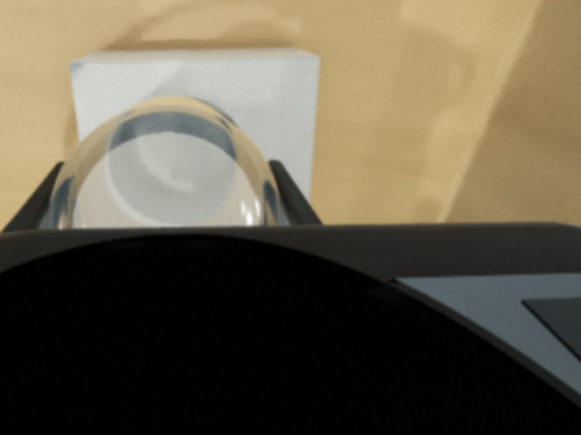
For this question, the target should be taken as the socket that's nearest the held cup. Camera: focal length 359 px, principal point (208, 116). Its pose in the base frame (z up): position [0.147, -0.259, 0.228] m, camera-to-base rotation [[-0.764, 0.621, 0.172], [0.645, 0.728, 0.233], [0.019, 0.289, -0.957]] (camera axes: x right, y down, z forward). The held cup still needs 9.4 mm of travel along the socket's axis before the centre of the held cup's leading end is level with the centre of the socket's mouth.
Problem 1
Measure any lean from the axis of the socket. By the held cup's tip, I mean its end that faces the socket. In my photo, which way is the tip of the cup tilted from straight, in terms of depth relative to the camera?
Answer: Away from the camera
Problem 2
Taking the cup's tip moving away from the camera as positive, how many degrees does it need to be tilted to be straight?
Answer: -14°
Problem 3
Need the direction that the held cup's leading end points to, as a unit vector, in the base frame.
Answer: [0.20, 0.13, -0.97]
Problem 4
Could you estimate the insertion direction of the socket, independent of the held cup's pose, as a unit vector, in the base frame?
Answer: [0.00, 0.00, -1.00]
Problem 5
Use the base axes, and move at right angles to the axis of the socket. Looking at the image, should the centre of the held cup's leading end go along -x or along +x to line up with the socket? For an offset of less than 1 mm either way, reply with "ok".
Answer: ok
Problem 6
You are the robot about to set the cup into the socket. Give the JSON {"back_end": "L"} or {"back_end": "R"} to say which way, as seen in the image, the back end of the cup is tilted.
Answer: {"back_end": "R"}
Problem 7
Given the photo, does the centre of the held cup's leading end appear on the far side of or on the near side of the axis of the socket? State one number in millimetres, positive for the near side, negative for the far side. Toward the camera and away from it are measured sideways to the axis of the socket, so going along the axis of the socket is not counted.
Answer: 2.9
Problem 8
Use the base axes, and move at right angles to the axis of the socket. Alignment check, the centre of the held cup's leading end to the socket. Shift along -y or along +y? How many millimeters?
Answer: +y, 4.8 mm
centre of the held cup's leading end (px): (171, 165)
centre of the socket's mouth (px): (178, 163)
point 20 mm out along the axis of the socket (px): (176, 180)
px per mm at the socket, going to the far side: 1.7
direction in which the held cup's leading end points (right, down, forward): [-0.09, -0.06, 0.99]
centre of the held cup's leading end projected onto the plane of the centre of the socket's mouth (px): (172, 157)
